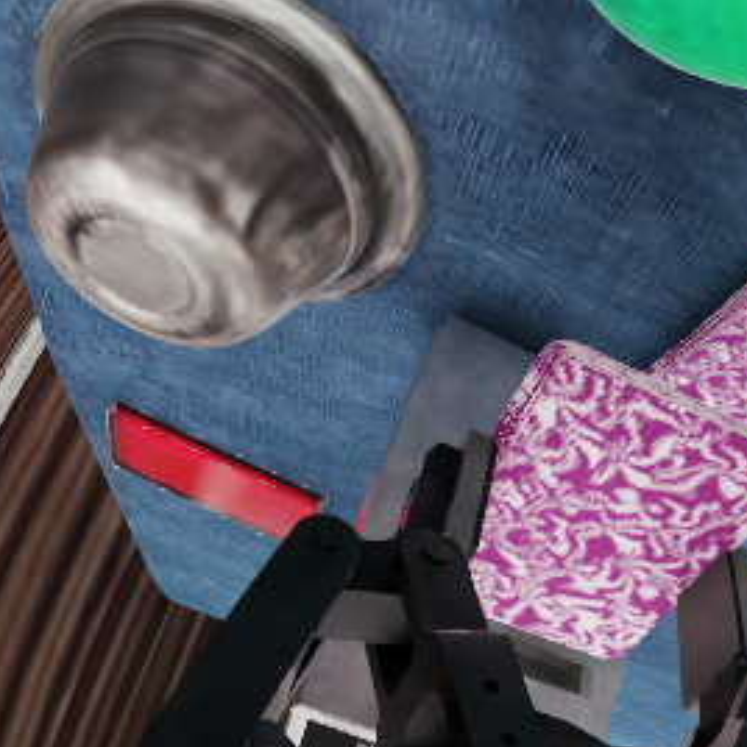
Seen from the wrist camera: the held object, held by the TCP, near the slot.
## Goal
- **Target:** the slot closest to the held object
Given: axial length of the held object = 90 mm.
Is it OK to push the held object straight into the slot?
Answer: No. Tilt the held object's tail end 15.2° down in the image and 9.5° towards the camera, pivoting on its leading end. Shift the held object 3.6 mm down in the image and 3.6 mm towards the camera. Then guide it straight in.
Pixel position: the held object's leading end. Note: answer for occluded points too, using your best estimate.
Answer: (512, 619)
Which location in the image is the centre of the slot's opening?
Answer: (485, 645)
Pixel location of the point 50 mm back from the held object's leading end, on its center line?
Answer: (598, 515)
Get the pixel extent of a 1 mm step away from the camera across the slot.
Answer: 3.2
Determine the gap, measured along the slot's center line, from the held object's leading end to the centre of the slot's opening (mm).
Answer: 15.9 mm
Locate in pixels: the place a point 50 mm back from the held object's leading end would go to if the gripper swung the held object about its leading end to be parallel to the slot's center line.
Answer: (600, 578)
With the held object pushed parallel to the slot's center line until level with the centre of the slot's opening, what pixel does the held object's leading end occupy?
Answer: (491, 629)
